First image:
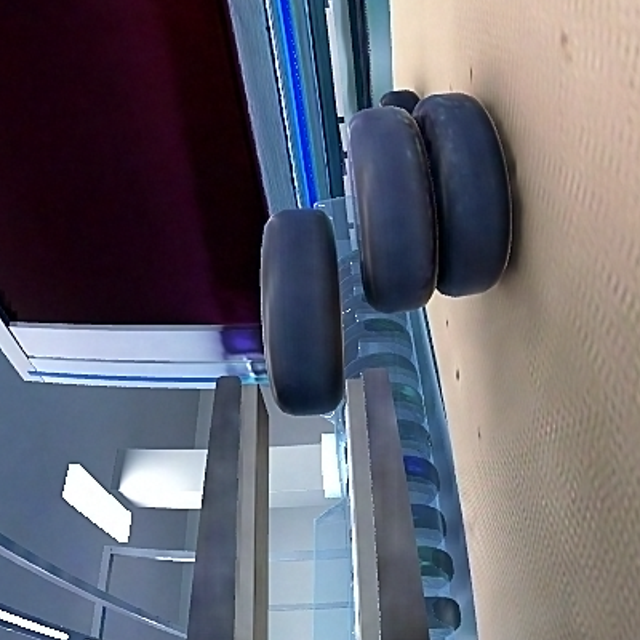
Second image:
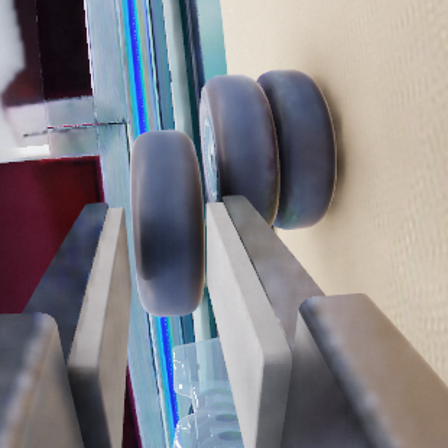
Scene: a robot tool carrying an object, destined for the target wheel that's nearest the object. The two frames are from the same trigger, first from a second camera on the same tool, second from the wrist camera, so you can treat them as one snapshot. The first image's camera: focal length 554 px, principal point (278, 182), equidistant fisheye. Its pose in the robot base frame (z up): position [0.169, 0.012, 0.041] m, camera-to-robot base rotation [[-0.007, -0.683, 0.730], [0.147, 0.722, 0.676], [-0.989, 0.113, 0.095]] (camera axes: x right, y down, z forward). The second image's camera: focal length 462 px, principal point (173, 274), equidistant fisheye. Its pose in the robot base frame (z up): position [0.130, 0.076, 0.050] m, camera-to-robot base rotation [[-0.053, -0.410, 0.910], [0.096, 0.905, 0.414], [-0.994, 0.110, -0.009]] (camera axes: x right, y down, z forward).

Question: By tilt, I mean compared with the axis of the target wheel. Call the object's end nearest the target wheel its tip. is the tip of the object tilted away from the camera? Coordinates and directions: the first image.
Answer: yes
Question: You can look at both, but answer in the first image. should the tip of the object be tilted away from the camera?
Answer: no
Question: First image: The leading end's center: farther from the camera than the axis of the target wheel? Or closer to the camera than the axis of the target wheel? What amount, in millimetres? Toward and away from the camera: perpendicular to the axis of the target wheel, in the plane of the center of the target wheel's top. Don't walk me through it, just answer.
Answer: 1 mm closer
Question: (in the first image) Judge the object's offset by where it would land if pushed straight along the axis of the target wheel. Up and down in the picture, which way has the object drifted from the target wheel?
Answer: Down
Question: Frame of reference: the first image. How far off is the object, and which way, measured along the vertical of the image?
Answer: 20 mm toward the bottom
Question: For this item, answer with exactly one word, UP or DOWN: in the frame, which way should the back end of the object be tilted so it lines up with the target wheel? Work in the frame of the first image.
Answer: DOWN
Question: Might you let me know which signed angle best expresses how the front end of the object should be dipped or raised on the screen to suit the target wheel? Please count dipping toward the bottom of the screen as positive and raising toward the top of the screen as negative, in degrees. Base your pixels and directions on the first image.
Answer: -2°
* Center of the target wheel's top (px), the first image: (354, 213)
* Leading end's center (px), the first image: (339, 309)
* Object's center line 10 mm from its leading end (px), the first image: (291, 312)
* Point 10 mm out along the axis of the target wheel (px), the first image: (308, 218)
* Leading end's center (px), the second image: (197, 221)
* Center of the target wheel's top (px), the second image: (208, 158)
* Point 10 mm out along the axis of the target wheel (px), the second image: (170, 162)
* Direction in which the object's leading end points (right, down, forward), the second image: [1.00, -0.06, 0.03]
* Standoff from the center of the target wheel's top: 5 mm
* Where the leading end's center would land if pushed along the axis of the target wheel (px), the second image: (220, 219)
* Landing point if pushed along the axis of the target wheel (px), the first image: (364, 307)
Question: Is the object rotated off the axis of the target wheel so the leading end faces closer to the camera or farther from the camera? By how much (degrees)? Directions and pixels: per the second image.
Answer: 0°
